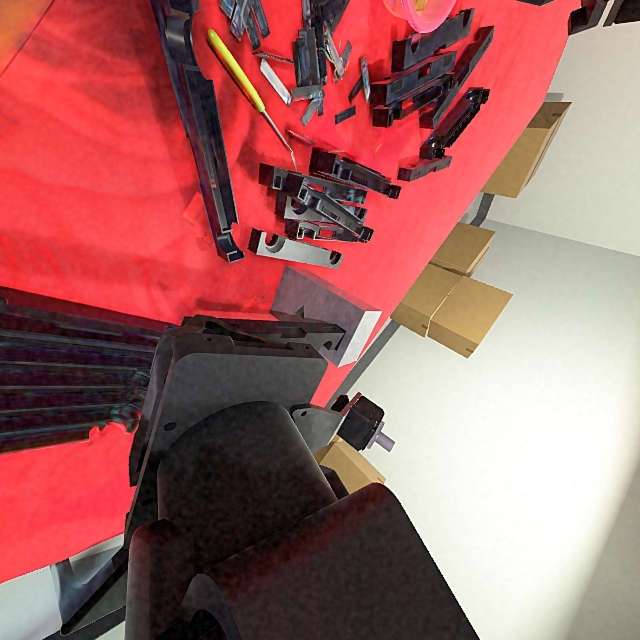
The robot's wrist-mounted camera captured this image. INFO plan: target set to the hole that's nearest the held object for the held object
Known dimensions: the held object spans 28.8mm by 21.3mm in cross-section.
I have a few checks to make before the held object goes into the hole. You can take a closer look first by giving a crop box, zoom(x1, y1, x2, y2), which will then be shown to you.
zoom(270, 300, 370, 400)
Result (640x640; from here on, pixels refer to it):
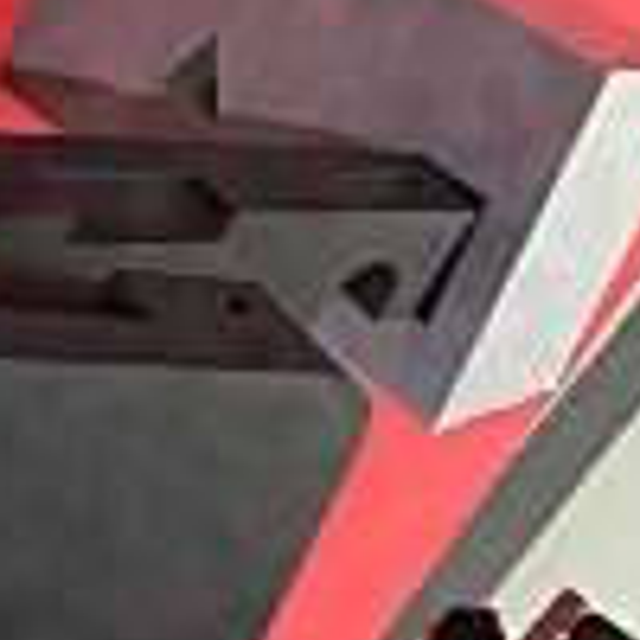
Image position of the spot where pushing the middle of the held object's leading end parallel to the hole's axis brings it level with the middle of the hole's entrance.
[421, 232]
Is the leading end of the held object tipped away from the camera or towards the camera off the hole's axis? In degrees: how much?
1° away
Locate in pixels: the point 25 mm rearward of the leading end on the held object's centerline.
[339, 236]
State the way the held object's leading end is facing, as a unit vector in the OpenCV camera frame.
[0.59, 0.04, 0.80]
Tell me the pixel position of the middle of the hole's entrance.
[414, 233]
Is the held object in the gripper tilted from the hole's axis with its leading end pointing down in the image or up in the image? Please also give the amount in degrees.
4° down
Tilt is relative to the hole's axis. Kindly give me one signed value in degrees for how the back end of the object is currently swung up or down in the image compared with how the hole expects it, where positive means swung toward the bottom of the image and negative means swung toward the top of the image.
-4°
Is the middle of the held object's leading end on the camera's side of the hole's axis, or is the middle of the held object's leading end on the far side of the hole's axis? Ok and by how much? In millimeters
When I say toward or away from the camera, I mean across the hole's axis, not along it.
1.9 mm to the camera's side
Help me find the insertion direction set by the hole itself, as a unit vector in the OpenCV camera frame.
[0.60, -0.03, 0.80]
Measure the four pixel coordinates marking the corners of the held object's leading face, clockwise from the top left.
[407, 151], [477, 210], [407, 318], [342, 256]
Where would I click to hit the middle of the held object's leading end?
[407, 234]
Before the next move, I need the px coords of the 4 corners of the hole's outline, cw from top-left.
[401, 140], [488, 199], [427, 327], [344, 265]
